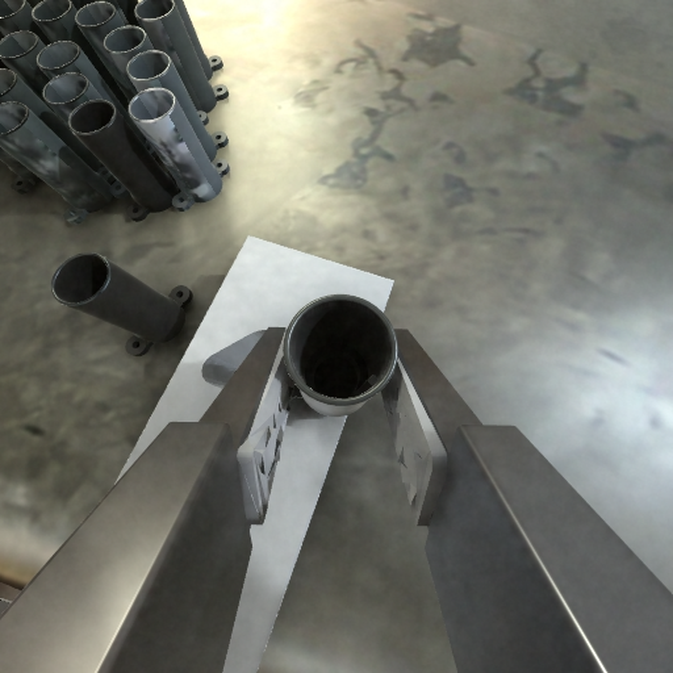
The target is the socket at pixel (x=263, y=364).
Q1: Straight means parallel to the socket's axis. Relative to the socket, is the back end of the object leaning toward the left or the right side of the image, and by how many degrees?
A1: Toward the right side, 4 degrees
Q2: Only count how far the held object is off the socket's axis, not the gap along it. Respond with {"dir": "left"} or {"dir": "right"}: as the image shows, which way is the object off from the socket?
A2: {"dir": "right"}
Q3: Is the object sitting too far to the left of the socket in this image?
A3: No
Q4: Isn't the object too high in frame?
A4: No
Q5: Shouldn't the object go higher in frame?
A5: Yes
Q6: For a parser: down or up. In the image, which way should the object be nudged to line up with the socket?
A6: up
